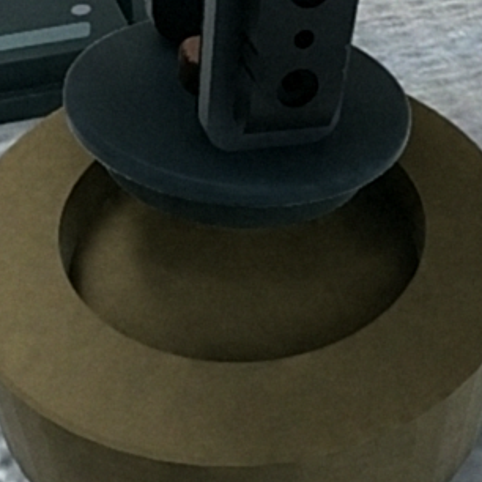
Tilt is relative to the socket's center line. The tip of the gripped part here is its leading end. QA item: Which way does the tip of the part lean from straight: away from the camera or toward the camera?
The tip leans 6° toward the camera.

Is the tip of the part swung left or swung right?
It's swung left.

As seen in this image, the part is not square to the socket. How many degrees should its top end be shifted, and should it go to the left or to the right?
6 degrees, to the left

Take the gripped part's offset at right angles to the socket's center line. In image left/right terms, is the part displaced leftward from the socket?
Yes

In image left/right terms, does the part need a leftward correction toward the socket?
No

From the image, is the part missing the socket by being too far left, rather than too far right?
Yes

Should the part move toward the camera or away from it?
toward

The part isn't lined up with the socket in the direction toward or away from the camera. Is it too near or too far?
Too far
